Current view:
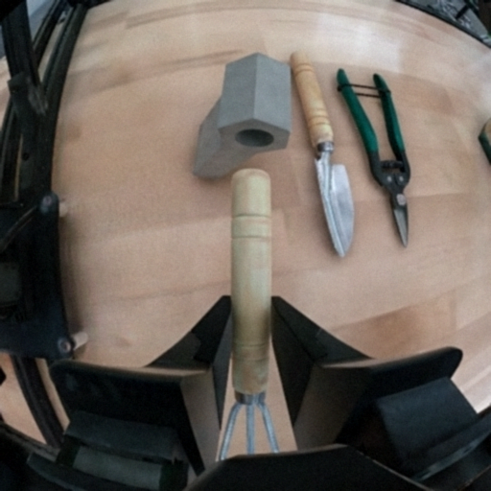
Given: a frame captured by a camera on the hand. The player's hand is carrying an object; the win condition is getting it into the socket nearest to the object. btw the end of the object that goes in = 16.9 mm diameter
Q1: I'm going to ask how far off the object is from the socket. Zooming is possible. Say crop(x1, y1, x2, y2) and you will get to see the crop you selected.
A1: crop(100, 50, 380, 330)
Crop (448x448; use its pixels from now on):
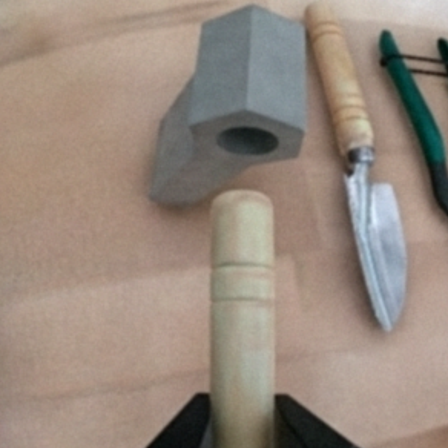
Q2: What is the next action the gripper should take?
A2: Swing the object's back end 4 degrees left, pivoting on its leading end. Move the object 0.6 mm right. Then push it straight in.
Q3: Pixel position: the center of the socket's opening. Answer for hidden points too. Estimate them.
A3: (247, 141)
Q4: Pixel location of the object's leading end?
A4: (241, 196)
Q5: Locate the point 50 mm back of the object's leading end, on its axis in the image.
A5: (241, 381)
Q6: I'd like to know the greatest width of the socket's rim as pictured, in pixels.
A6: 64 px
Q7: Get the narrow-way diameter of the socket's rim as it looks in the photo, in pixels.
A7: 29 px
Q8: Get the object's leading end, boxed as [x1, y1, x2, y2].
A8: [214, 186, 269, 204]
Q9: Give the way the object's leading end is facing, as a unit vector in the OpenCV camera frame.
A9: [0.00, -1.00, 0.05]
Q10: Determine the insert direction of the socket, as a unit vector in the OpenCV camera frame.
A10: [0.06, -1.00, 0.05]
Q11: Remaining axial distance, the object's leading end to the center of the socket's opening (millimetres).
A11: 17.1 mm
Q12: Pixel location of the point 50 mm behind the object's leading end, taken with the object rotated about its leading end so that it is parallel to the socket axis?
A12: (230, 380)
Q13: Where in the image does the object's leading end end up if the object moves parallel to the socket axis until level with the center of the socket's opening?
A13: (245, 141)
